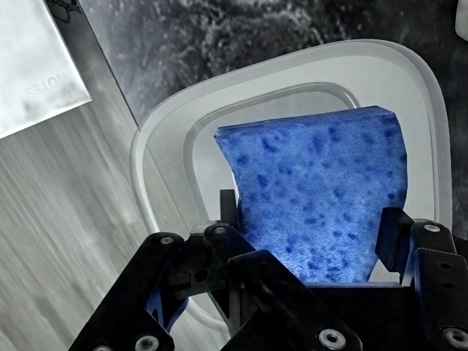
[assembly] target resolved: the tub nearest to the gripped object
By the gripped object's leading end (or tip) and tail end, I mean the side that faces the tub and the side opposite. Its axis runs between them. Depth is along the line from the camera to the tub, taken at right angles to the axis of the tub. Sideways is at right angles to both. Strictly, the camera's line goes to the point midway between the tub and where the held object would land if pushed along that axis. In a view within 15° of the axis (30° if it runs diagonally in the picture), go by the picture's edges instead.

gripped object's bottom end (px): [297, 230]
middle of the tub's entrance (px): [291, 213]
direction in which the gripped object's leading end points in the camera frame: [0.06, -0.40, 0.91]
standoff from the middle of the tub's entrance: 34.8 mm
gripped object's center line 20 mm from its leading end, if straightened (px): [305, 252]
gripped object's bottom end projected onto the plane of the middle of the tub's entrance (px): [286, 202]
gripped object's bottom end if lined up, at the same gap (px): [302, 243]
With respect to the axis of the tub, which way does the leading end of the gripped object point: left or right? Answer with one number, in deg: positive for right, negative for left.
1
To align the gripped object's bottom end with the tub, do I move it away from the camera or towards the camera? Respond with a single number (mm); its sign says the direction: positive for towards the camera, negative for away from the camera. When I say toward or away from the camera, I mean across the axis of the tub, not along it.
-8.1
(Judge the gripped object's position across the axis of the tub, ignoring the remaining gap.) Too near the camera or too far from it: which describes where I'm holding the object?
Too near the camera.
